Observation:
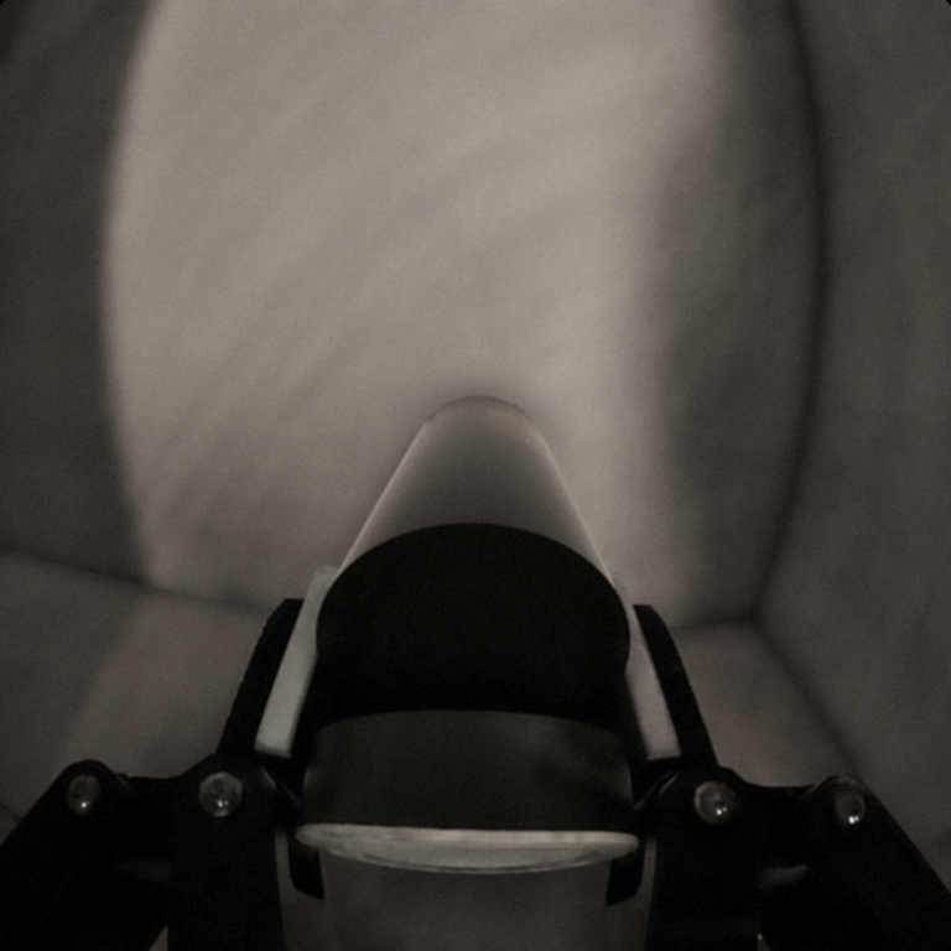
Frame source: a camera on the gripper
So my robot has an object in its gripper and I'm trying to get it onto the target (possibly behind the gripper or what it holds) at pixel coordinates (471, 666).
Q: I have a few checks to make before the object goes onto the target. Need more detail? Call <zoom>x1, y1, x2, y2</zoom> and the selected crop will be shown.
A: <zoom>180, 411, 720, 951</zoom>
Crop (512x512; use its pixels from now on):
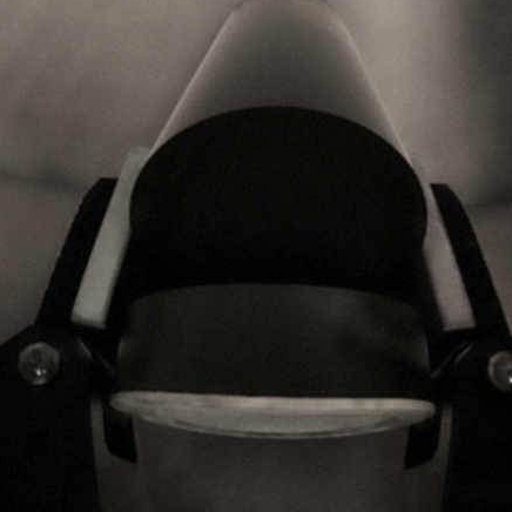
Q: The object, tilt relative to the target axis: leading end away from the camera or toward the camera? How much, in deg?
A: 18 degrees toward
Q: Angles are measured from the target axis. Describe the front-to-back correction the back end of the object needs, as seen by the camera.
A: Leaning toward the camera
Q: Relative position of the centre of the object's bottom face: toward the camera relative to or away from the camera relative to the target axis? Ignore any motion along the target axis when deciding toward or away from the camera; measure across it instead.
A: Away
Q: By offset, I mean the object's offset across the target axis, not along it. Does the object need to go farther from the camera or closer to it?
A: Closer to the camera, by 12.7 mm.
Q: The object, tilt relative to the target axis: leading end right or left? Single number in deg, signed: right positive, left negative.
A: -1
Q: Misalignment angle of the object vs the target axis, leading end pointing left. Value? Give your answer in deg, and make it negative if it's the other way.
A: +1
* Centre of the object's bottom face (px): [273, 340]
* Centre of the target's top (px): [276, 242]
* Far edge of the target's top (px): [272, 330]
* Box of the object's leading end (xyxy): [127, 283, 422, 371]
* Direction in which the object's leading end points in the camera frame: [0.02, -0.59, 0.80]
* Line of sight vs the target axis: 42 degrees
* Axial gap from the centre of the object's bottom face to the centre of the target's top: 7.4 mm
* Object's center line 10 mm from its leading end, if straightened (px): [270, 401]
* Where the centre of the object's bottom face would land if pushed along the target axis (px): [275, 302]
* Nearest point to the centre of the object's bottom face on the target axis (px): [274, 282]
